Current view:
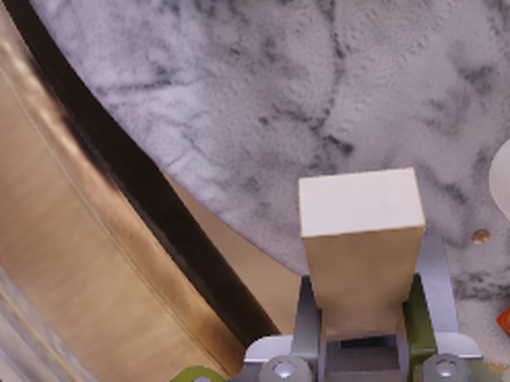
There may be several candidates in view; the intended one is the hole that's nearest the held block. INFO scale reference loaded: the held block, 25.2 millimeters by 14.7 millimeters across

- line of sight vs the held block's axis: 18.5°
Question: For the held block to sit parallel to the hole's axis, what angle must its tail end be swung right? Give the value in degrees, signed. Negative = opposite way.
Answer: -1.0
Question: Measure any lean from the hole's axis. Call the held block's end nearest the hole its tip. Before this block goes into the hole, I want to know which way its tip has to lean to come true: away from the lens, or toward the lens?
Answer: Toward the lens
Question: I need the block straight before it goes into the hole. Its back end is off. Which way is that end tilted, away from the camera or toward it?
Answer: Toward the camera.
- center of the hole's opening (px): (375, 327)
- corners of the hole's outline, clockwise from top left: (338, 310), (410, 306), (415, 344), (338, 348)
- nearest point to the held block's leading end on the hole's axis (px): (375, 322)
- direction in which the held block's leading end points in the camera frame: [0.04, 0.57, 0.82]
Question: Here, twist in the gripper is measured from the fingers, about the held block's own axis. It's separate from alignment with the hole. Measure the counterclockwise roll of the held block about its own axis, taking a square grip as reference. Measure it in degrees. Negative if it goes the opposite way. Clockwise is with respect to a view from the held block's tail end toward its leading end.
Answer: 5.5
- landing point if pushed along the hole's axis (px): (360, 323)
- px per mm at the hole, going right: 2.9
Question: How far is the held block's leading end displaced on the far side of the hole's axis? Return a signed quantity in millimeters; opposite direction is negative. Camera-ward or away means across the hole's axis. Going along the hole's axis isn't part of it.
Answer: 1.9
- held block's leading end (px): (360, 318)
